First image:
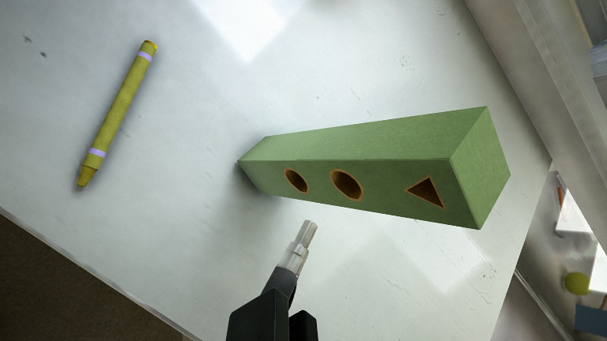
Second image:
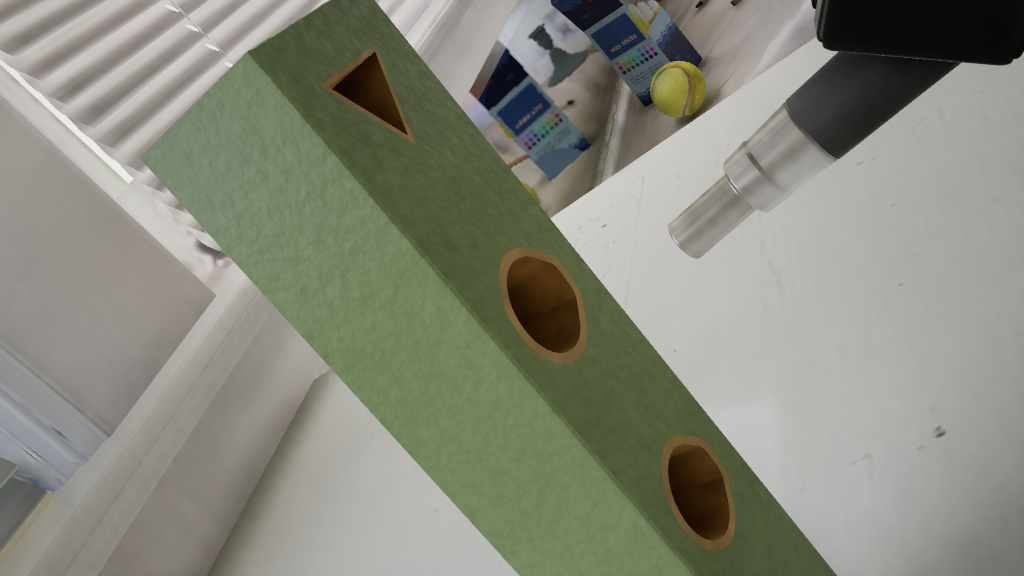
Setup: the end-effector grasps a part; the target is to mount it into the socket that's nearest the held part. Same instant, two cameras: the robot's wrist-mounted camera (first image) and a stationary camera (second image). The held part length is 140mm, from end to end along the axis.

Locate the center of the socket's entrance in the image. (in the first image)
(346, 185)
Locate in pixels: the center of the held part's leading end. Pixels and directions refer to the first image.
(311, 223)
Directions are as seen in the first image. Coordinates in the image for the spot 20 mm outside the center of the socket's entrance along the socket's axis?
(318, 217)
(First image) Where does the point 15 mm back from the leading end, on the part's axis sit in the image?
(295, 255)
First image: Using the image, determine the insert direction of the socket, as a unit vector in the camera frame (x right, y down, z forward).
[0.64, -0.64, 0.44]
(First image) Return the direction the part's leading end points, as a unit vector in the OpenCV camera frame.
[0.43, -0.77, 0.48]
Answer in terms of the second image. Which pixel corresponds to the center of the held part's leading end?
(682, 242)
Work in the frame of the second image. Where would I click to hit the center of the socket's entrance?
(545, 302)
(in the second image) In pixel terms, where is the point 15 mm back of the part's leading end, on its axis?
(768, 168)
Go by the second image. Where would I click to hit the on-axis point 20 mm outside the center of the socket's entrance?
(652, 244)
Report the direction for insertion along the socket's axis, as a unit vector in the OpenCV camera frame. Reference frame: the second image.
[-0.70, 0.40, 0.59]
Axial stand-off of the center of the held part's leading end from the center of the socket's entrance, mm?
23.5 mm
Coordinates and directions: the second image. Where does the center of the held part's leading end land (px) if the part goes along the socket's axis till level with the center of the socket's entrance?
(555, 310)
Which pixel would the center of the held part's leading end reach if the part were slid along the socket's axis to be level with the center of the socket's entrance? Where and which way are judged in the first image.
(344, 186)
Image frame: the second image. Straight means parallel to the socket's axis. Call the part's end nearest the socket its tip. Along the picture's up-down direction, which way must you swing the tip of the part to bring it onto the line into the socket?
Upward
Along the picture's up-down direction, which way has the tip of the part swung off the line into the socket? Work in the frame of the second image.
Downward
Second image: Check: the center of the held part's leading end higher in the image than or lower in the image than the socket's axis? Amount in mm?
lower, 1.7 mm
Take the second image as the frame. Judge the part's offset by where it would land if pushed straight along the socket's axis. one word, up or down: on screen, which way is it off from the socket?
down
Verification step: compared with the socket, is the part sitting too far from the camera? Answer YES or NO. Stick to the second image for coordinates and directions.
YES
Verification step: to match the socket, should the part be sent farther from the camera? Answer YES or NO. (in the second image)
NO
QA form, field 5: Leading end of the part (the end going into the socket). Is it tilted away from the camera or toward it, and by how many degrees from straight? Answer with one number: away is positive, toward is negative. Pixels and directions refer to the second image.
-7.4°
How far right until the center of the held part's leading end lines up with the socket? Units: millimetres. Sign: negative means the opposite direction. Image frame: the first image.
0.5
